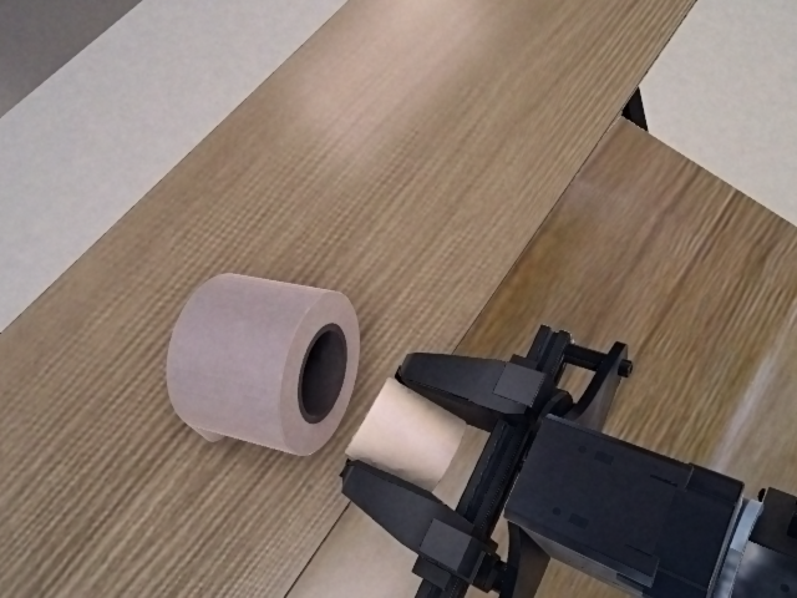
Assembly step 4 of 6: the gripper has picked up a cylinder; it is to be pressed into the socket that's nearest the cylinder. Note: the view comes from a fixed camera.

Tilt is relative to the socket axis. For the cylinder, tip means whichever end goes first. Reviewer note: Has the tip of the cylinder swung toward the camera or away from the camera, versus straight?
The tip has swung 22° toward the camera.
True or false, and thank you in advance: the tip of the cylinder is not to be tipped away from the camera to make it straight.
False
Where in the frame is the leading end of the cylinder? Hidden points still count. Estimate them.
[366, 413]
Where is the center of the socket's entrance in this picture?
[324, 373]
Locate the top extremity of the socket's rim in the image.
[334, 330]
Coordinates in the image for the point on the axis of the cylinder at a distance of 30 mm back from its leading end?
[444, 459]
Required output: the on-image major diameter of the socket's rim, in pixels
88 px
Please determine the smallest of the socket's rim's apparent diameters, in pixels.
38 px
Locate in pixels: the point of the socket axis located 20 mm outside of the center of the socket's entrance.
[377, 385]
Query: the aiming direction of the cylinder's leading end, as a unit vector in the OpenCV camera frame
[-0.86, -0.50, 0.03]
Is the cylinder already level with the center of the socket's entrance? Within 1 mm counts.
no
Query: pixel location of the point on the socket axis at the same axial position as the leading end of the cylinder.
[371, 383]
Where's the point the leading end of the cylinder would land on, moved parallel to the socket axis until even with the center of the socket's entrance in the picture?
[319, 402]
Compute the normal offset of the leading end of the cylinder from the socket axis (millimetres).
10 mm
